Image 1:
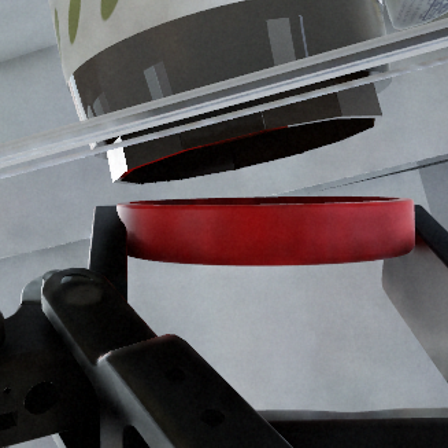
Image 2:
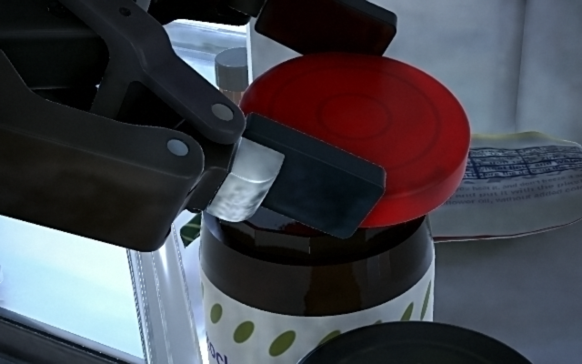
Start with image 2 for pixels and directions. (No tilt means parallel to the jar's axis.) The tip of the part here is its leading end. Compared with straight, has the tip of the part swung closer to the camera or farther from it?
farther

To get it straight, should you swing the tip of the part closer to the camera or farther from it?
closer

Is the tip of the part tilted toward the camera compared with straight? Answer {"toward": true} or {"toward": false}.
{"toward": false}

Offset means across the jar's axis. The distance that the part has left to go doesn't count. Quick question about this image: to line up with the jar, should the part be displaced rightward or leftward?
It should be displaced leftward.

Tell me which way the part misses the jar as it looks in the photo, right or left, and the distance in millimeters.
Right, 10 millimeters

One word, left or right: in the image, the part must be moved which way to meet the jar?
left

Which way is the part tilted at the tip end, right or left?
Left

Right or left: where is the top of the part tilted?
right

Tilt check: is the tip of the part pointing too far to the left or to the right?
left

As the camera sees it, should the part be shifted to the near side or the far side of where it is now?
the near side

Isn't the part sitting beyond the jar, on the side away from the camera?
Yes

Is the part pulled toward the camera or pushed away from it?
pushed
